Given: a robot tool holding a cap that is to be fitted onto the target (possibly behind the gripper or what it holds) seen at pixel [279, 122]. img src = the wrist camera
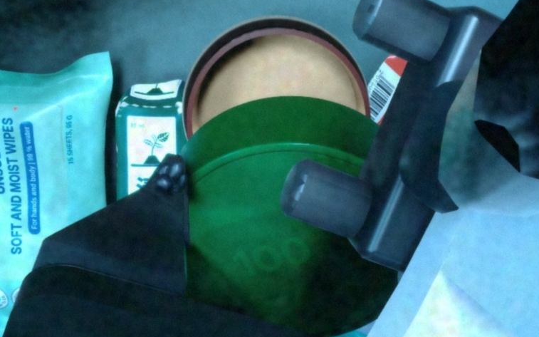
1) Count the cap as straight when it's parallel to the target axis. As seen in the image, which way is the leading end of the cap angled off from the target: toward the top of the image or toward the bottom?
top
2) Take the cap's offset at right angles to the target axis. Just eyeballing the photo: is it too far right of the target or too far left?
It's too far right.
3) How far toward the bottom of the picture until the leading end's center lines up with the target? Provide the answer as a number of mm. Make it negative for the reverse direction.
-16.7
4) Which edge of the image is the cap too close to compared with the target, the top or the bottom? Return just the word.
bottom
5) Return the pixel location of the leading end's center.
(292, 203)
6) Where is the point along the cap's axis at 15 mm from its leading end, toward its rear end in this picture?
(291, 239)
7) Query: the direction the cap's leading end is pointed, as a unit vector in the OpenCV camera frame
[0.02, -0.58, 0.82]
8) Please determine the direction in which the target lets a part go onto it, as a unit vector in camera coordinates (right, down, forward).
[-0.06, -0.22, 0.97]
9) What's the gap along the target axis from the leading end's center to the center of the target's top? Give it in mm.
Hard to tell from nearly end-on: about 22 to 44 mm. A side view would help.
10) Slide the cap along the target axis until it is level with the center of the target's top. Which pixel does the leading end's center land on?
(286, 173)
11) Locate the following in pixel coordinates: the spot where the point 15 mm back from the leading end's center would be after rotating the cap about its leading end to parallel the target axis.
(296, 219)
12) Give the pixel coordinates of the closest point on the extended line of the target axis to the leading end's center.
(284, 143)
